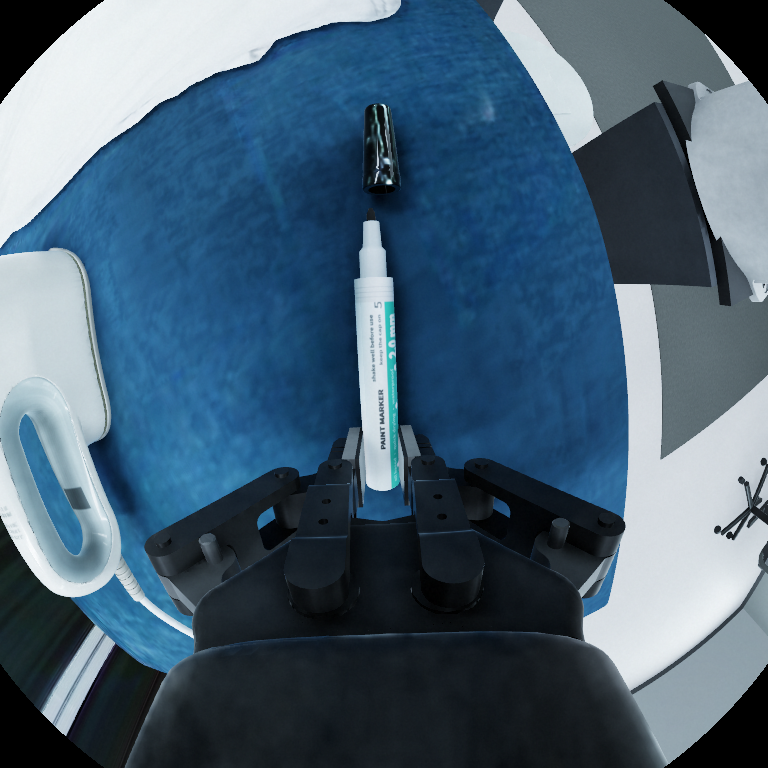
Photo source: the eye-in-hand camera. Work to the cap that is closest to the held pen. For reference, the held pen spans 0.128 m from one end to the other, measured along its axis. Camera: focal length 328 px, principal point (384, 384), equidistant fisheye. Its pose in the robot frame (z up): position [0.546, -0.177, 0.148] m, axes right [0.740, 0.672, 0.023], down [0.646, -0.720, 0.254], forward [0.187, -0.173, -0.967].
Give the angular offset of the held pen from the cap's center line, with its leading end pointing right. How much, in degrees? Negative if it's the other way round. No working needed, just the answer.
0
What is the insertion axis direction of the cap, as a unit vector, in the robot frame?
[-0.71, 0.71, 0.00]
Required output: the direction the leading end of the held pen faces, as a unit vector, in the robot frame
[-0.70, 0.71, -0.02]
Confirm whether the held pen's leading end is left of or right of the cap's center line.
left
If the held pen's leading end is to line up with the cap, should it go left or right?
right
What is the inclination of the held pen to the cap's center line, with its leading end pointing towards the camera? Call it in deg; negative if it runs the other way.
-1
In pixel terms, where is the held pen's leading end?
(370, 208)
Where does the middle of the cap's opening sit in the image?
(381, 189)
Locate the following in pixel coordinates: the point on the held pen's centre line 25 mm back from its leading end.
(373, 263)
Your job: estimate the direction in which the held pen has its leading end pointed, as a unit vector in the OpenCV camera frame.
[-0.04, -0.97, -0.23]
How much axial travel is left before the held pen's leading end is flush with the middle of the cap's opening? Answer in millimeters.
8.0 mm
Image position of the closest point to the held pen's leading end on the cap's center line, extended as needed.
(382, 206)
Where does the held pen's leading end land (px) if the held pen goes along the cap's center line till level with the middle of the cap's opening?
(369, 191)
